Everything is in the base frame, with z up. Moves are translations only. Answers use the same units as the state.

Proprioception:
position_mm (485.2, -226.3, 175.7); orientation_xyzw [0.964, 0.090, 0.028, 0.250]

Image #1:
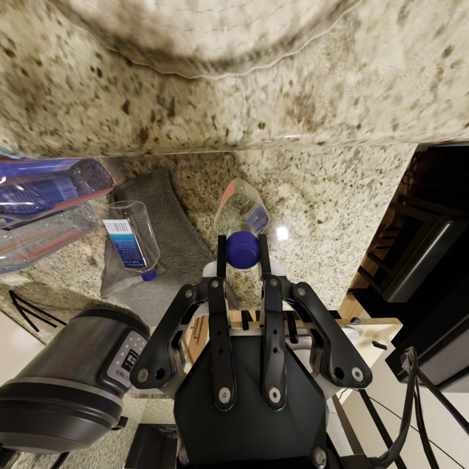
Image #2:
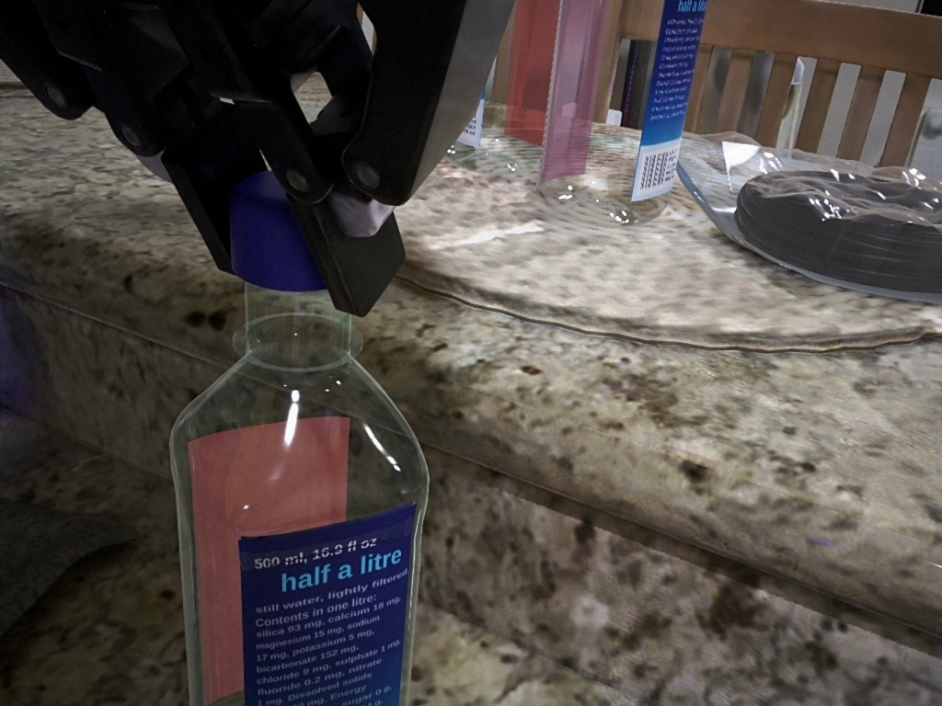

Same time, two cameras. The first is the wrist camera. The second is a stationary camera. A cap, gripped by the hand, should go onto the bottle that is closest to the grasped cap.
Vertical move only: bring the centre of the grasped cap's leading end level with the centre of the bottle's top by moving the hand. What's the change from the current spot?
(0.0, 0.0, -5.4)
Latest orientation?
[0.964, 0.090, 0.028, 0.250]
